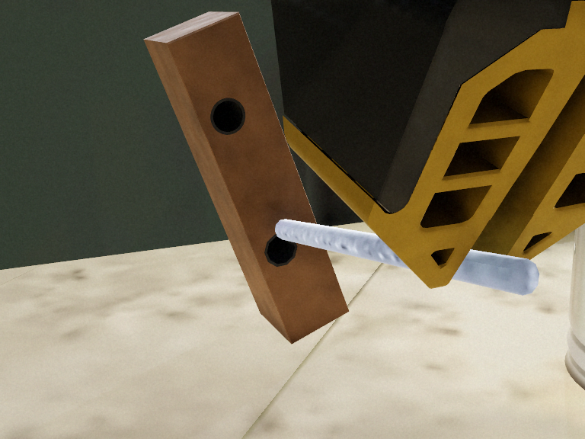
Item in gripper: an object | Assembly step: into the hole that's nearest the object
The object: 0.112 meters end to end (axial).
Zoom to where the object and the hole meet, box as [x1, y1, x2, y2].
[220, 150, 350, 280]
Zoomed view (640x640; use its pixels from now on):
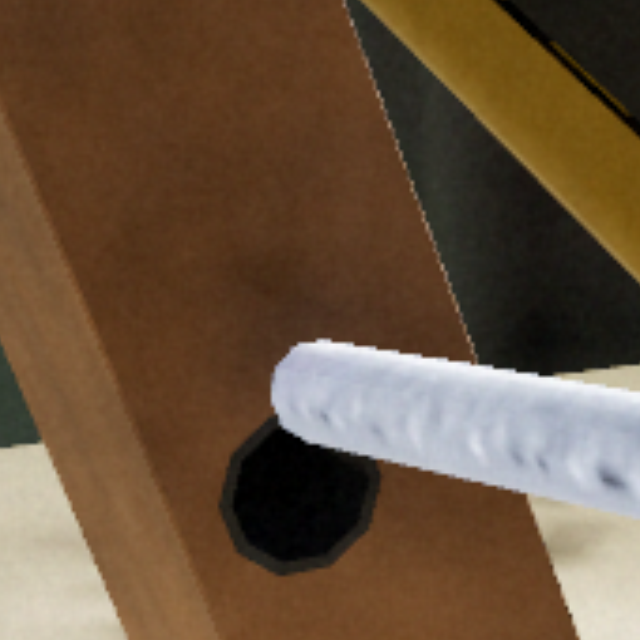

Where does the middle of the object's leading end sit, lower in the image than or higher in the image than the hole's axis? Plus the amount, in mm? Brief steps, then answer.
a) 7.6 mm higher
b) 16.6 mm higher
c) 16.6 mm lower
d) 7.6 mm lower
Leading end at [313, 390], hole at [300, 491]
Gap along the axis ≈ 3.1 mm
Pushed straight in, it lands at [293, 377]
Its miss has a component of 114.8 px up in the image
Scale that way ≈ 15.16 px/mm
Offset = 114.8 / 15.16 = 7.6 mm
Answer: a

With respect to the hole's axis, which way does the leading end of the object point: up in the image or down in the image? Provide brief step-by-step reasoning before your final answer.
Leading end at [313, 390]
30 mm back along its center line: [518, 431]
If it were straight, that would be at [524, 531]
The difference has a component of 98.4 px up in the image
At about 17.41 px/mm, that's 98.4 / 17.41 = 5.7 mm
Its tail end leans asin(5.7 / 30) = 11° that way, so its leading end points down in the image
Answer: Down

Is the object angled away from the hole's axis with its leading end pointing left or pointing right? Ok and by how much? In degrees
0 degrees
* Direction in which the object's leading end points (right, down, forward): [-0.38, -0.06, 0.92]
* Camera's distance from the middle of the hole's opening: 23.6 cm
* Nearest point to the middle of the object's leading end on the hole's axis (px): [320, 506]
